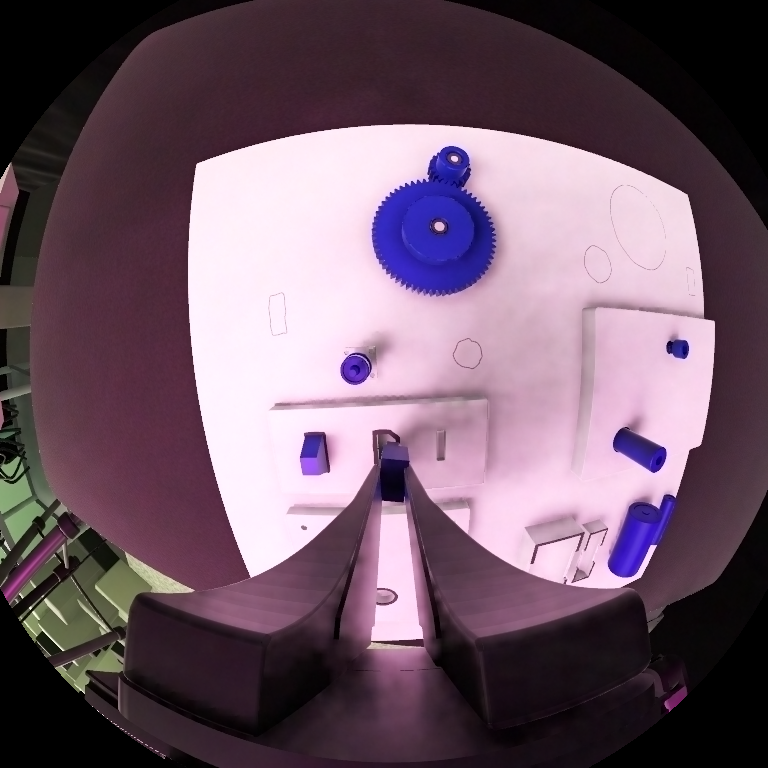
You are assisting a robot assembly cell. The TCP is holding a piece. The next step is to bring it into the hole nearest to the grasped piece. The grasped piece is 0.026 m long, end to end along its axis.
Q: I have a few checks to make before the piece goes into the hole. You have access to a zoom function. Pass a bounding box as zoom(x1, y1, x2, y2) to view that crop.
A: zoom(340, 400, 440, 500)
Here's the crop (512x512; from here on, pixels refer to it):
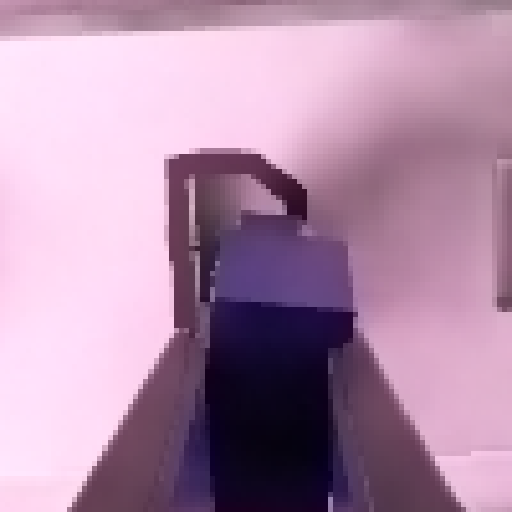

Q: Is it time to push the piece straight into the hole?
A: No. Move the piece 3.1 mm left and 2.2 mm to the near side. Then guide it straight in.

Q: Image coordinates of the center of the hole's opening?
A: (240, 257)

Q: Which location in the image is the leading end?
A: (271, 291)

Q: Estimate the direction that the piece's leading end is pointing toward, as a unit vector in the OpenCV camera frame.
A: [0.03, -0.17, 0.98]

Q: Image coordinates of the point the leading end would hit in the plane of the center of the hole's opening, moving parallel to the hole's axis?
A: (270, 276)
